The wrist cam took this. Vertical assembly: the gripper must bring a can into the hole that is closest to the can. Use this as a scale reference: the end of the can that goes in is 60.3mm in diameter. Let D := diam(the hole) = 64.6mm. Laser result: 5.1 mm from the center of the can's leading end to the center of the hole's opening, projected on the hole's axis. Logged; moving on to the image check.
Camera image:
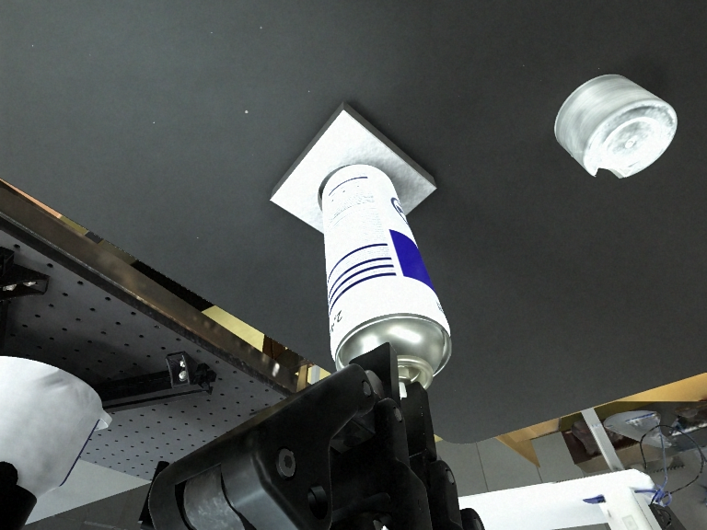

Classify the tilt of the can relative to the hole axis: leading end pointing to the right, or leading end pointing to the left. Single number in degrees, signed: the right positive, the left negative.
-4.7
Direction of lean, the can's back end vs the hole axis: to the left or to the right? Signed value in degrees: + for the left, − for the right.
-4.7
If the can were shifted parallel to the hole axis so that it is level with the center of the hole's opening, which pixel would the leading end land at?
(358, 193)
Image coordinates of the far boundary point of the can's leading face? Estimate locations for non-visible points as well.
(359, 225)
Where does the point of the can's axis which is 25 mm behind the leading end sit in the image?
(361, 211)
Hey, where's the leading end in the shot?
(358, 196)
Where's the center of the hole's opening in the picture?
(355, 198)
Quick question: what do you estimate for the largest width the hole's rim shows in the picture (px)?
75
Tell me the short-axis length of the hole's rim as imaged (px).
64
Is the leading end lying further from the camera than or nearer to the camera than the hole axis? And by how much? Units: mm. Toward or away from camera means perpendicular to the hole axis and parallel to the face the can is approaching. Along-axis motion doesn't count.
5.4 mm nearer
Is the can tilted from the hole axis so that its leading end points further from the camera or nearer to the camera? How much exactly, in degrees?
4.6° further
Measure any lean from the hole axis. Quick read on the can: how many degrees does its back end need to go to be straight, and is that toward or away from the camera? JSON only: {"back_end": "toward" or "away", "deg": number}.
{"back_end": "away", "deg": 4.6}
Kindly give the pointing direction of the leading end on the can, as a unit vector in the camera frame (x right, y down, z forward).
[-0.09, -0.61, 0.78]
